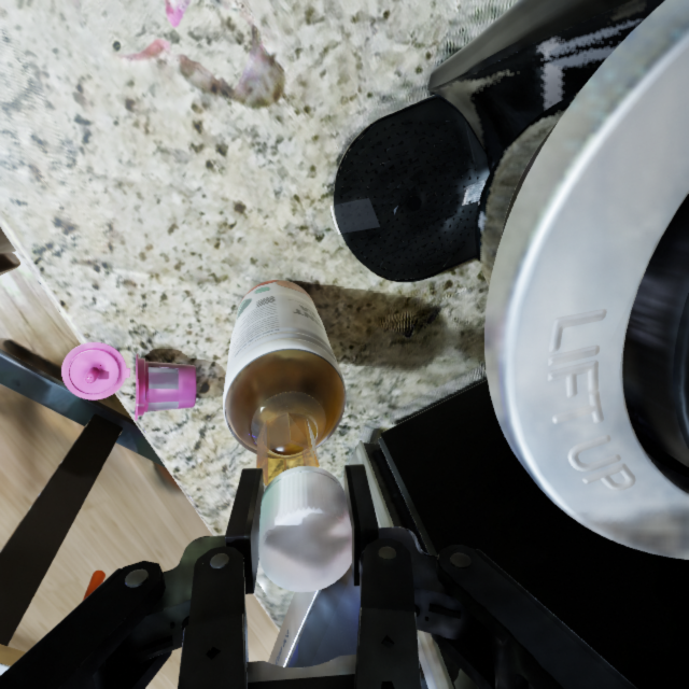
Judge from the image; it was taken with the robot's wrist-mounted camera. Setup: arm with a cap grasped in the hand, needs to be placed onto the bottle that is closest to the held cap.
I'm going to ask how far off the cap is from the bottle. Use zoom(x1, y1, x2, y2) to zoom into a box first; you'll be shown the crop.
zoom(170, 370, 420, 620)
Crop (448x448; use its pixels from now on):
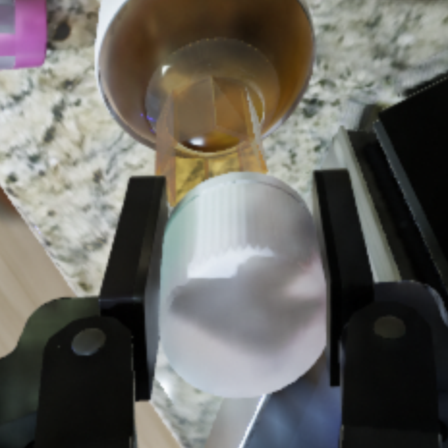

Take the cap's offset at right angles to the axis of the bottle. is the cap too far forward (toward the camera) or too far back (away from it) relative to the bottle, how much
too far forward, 3 mm

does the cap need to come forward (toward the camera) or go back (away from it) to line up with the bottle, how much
back, 3 mm

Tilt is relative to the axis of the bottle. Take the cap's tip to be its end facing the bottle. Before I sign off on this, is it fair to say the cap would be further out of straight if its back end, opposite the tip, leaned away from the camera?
No
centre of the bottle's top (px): [212, 172]
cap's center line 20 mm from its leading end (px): [247, 309]
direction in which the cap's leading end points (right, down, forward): [-0.16, -0.26, 0.95]
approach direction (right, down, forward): [-0.17, -0.36, 0.91]
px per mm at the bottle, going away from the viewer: 3.6
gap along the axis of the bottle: 26 mm
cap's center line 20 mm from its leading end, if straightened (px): [249, 319]
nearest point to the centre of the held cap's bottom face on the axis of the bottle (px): [220, 254]
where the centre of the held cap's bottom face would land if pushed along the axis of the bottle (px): [229, 160]
